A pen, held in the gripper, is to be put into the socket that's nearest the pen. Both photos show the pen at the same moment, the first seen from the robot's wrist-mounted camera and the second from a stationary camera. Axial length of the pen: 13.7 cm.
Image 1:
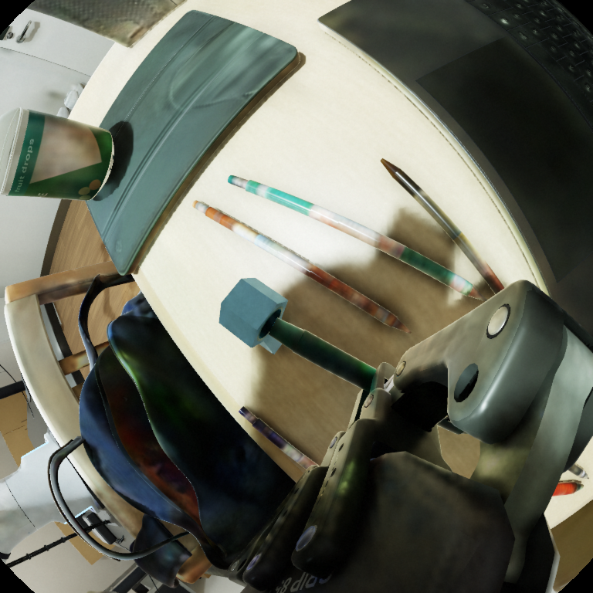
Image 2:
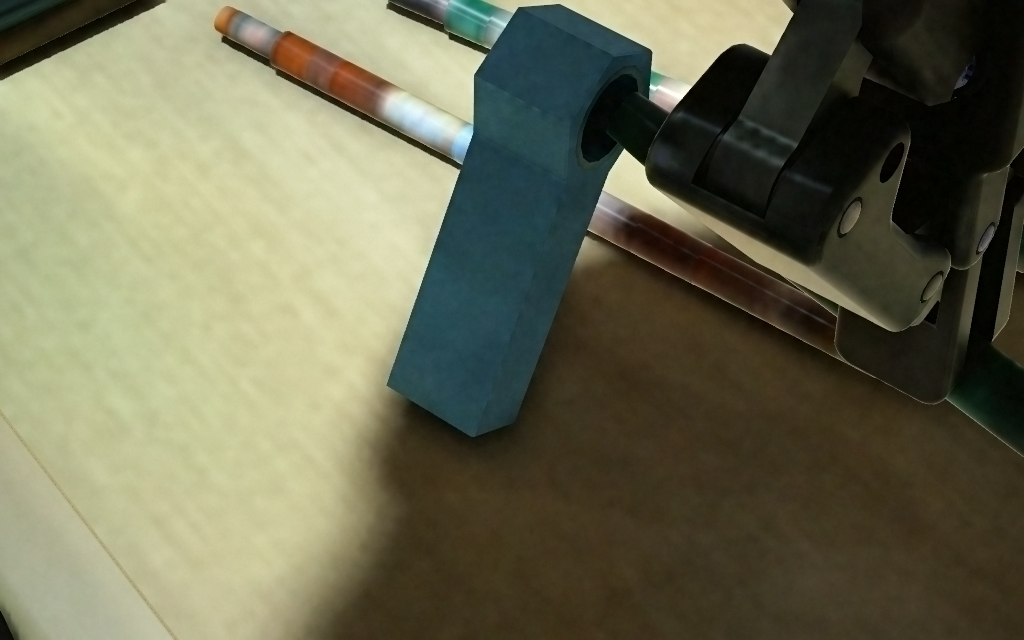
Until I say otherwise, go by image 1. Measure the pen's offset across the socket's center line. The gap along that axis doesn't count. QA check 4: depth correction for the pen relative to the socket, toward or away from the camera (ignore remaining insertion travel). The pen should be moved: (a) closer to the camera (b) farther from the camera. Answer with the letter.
b
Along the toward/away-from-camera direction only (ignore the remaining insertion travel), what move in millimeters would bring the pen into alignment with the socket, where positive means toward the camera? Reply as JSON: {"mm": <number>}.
{"mm": -2.1}
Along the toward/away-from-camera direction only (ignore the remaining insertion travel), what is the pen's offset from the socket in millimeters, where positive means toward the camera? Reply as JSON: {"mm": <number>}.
{"mm": 2.1}
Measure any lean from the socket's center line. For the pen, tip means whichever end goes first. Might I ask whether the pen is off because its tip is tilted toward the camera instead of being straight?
Yes
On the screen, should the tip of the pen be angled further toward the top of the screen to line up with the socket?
Yes
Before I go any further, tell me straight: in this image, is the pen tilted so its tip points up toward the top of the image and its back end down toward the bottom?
No
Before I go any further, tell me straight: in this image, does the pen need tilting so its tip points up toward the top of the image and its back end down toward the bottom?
Yes
